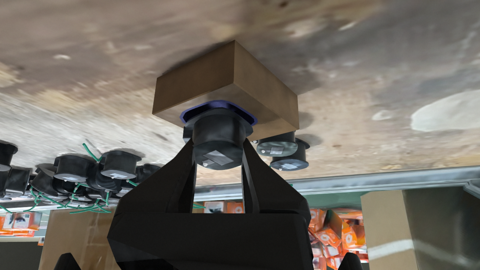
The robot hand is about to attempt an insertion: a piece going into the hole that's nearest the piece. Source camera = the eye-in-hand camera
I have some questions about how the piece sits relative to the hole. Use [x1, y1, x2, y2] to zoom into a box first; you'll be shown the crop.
[150, 60, 280, 190]
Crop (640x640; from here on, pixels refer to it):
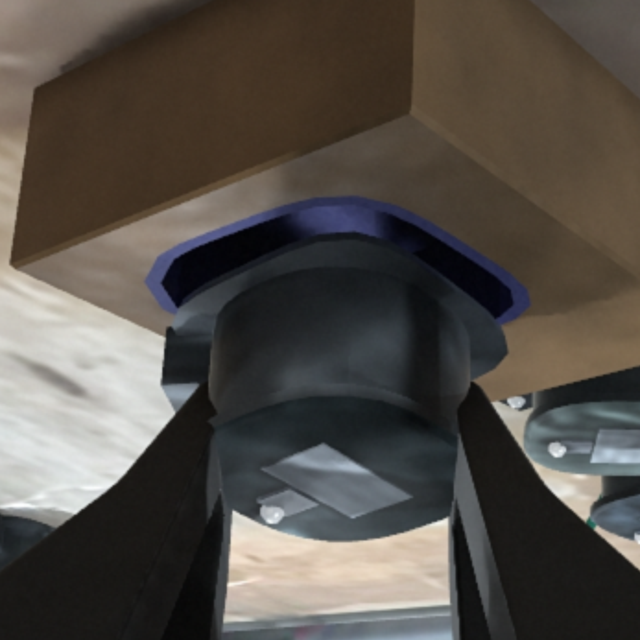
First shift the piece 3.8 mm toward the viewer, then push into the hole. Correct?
Not yet. Swing the piece's tail end 9 degrees away from the viewer, pivoting on its leading end. Then make that move, and guide it straight in.
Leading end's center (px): [332, 333]
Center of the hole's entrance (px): [332, 292]
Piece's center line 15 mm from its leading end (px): [329, 439]
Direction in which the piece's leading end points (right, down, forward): [-0.01, -0.86, 0.52]
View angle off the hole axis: 65 degrees
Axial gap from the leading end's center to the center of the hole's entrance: 3.9 mm
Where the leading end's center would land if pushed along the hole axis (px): [333, 305]
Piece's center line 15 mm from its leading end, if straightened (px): [326, 446]
